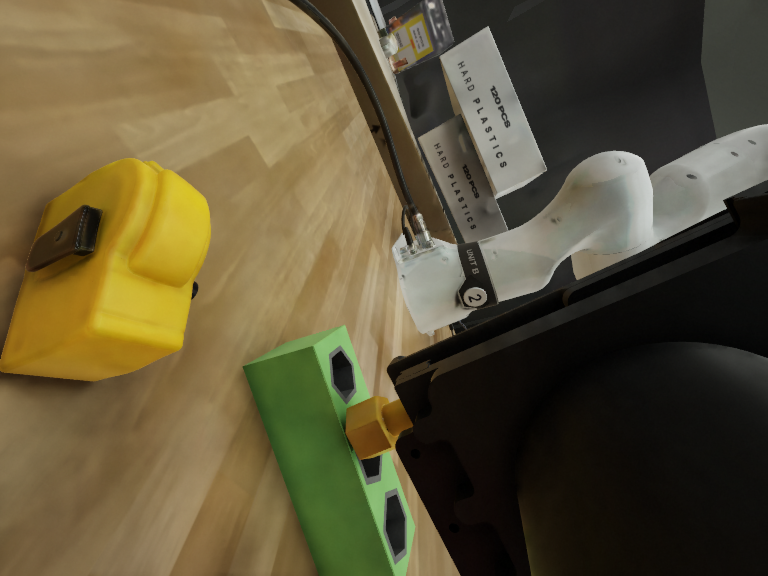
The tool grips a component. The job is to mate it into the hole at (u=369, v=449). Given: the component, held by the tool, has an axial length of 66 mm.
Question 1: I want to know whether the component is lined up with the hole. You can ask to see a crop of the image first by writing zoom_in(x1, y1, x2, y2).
zoom_in(280, 360, 430, 510)
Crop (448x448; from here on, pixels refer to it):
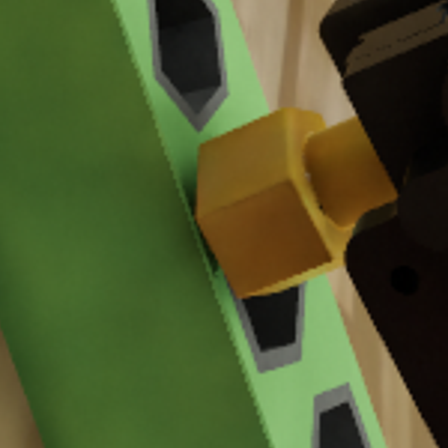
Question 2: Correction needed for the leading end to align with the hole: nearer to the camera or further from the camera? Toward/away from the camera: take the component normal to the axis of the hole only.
Further
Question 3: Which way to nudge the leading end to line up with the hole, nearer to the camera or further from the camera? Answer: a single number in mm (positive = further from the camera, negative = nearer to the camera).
+19.8
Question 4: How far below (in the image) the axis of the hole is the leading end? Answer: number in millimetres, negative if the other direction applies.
-8.9
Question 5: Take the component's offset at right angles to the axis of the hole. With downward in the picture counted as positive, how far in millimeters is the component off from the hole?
-8.9 mm
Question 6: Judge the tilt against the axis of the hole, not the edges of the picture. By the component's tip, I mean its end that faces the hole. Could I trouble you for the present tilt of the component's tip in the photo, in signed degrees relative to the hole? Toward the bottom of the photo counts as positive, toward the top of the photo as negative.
+9°
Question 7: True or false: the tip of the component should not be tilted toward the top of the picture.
False
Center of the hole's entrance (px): (268, 267)
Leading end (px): (236, 218)
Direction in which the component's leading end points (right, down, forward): [-0.86, 0.45, 0.23]
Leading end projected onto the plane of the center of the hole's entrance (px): (214, 223)
